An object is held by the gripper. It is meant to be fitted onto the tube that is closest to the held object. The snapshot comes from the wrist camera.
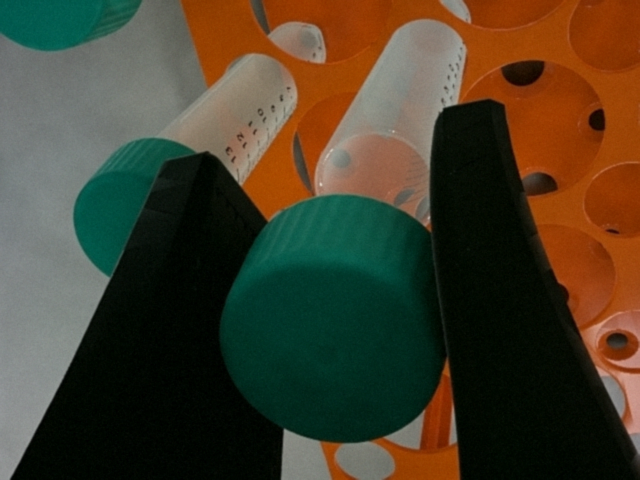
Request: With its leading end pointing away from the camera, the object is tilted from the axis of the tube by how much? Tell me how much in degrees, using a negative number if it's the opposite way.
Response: 4
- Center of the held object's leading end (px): [349, 292]
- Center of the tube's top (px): [376, 187]
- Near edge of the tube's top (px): [396, 129]
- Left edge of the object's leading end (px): [248, 256]
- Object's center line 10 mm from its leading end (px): [329, 348]
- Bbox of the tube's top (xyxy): [314, 127, 440, 243]
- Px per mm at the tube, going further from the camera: 7.0
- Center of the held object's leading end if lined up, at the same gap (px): [340, 289]
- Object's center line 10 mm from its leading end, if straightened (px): [328, 354]
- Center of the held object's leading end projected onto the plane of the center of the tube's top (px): [383, 189]
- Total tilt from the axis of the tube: 4°
